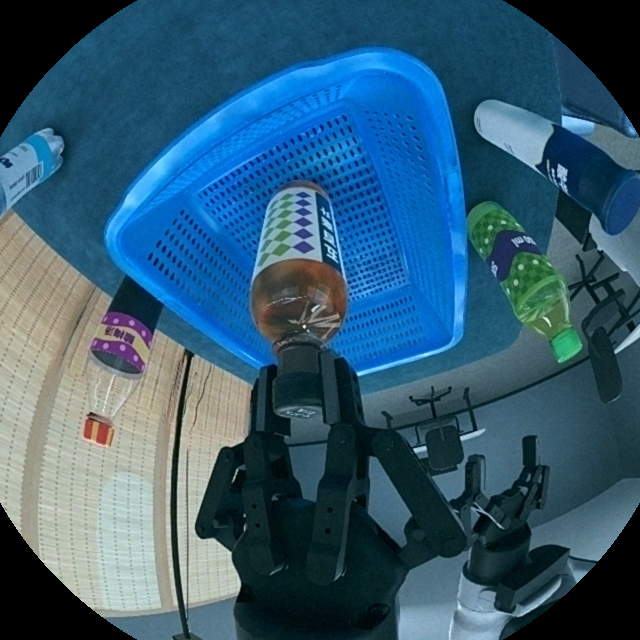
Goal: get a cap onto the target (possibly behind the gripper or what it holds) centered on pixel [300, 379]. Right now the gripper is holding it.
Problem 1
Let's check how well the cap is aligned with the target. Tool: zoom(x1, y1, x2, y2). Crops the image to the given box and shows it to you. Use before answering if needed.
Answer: zoom(230, 330, 330, 430)
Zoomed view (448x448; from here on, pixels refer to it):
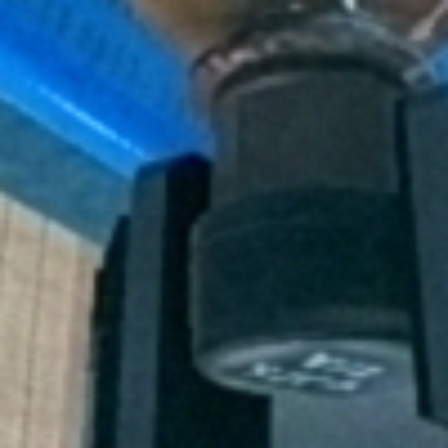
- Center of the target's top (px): (314, 223)
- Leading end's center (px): (321, 235)
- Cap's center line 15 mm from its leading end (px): (325, 360)
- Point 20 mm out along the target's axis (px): (318, 384)
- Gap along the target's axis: 3 mm
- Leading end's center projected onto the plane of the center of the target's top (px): (320, 212)

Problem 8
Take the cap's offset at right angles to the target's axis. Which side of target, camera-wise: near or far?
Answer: Near.

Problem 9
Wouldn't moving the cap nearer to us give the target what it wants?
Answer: No

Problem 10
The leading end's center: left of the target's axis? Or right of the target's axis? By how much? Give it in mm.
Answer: Right, 1 mm
